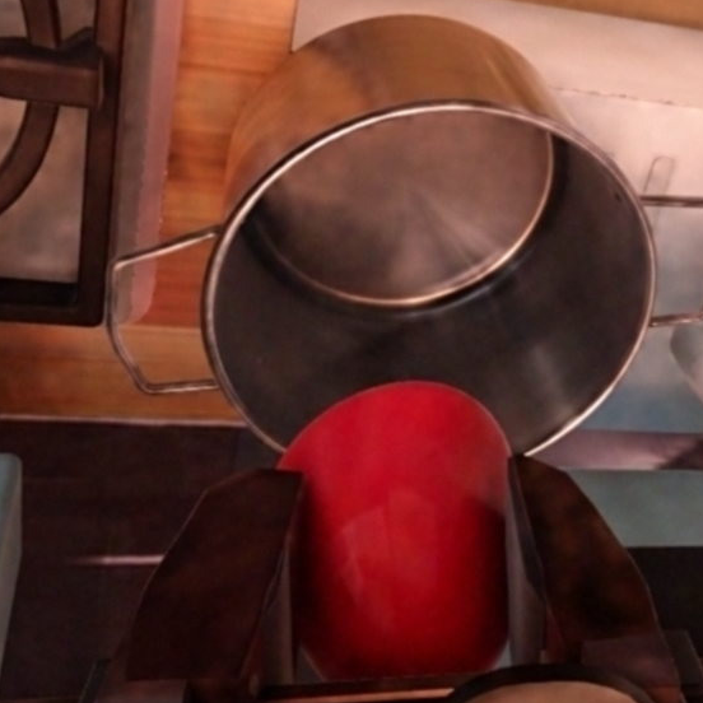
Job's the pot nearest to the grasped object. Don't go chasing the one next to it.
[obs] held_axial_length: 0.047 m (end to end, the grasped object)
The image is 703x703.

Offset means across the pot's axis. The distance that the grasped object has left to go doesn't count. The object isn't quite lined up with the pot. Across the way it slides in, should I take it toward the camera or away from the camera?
toward
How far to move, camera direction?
5 mm toward the camera.
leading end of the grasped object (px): (389, 467)
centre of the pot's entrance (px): (439, 314)
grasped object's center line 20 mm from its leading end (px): (402, 559)
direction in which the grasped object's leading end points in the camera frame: [-0.20, -0.48, 0.85]
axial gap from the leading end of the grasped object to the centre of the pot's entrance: 34 mm
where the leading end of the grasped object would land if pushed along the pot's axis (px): (371, 347)
